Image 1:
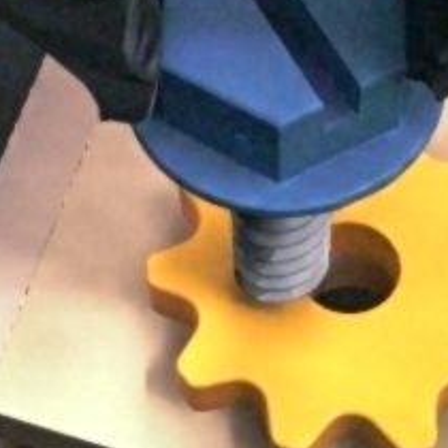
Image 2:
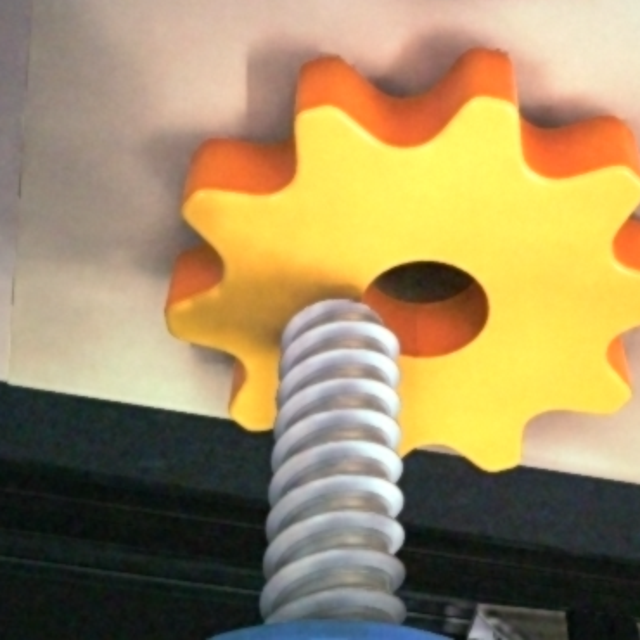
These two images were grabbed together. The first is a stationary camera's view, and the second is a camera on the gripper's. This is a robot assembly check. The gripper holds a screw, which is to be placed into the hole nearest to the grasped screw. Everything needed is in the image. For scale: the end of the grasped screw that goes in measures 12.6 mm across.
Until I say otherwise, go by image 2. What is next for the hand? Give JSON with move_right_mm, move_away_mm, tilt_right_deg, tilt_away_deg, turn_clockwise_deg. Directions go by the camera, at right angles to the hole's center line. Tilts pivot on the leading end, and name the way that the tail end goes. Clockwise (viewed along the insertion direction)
{"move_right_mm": 9.3, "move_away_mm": -2.1, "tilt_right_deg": -1, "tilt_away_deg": 0, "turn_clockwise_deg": 0}

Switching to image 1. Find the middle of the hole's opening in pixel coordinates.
(348, 267)

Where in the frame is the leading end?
(276, 270)

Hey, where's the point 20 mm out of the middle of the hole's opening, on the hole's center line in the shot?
(352, 194)

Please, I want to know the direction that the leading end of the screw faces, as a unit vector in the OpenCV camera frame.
[0.12, 0.48, 0.87]

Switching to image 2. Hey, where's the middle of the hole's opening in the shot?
(424, 311)

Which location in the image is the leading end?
(334, 337)

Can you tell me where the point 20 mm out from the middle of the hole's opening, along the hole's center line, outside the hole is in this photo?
(428, 454)

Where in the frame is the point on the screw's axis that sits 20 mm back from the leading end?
(329, 484)

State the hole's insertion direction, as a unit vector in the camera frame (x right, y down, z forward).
[-0.03, -0.65, 0.76]

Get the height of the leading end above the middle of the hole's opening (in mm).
2 mm

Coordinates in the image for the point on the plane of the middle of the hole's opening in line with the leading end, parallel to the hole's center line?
(335, 325)

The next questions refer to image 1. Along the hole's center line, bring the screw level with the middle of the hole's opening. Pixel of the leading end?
(276, 276)
